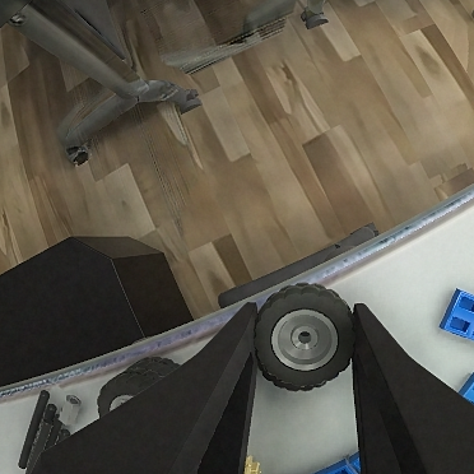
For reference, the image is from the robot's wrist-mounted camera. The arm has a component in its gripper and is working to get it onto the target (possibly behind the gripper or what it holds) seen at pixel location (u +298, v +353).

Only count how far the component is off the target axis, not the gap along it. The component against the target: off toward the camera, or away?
toward the camera
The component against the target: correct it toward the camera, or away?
away
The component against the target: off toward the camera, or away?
toward the camera
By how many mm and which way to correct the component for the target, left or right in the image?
1.3 mm left
